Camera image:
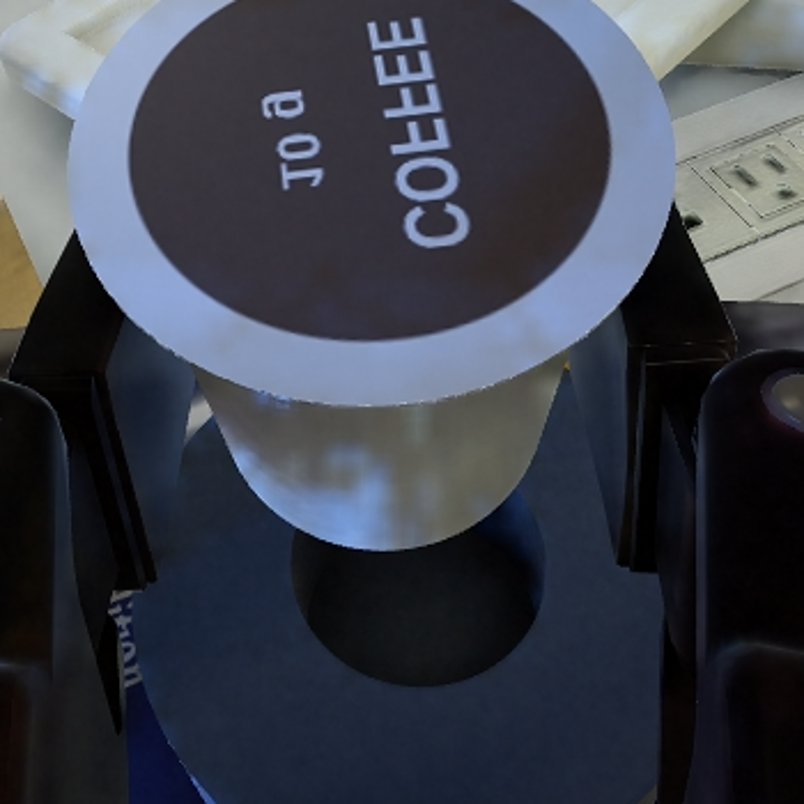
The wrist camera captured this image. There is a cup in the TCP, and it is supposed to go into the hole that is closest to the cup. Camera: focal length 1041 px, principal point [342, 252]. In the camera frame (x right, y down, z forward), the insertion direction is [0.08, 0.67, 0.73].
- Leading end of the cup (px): [382, 394]
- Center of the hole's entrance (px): [417, 556]
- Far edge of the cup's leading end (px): [374, 260]
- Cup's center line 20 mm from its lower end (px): [376, 305]
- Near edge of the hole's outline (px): [427, 687]
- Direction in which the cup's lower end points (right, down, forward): [0.06, 0.56, 0.83]
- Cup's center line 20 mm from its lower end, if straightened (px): [372, 282]
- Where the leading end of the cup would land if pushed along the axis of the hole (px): [403, 637]
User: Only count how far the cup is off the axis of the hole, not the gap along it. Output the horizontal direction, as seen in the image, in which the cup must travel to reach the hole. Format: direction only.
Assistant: right
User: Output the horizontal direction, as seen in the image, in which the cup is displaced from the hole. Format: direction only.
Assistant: left
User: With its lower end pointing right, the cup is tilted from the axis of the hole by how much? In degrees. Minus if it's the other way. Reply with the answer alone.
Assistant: -1
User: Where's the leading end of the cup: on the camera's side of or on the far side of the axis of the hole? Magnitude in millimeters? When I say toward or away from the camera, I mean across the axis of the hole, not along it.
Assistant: 14.1 mm to the camera's side
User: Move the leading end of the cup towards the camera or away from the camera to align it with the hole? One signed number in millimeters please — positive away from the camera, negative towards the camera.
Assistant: 14.1
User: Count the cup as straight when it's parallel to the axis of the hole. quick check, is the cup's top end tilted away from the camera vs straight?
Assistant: no
